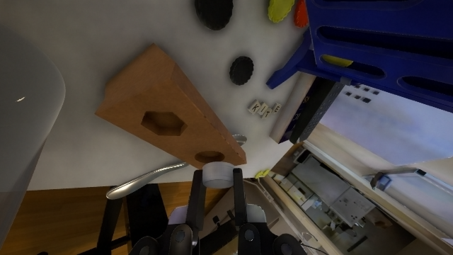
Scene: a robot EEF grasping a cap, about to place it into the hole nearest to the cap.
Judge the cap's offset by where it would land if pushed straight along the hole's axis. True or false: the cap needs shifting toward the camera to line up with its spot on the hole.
False

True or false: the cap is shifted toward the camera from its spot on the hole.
True

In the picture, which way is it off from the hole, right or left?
right

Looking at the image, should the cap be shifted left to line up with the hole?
Yes

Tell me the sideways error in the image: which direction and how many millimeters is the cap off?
Right, 8.6 mm
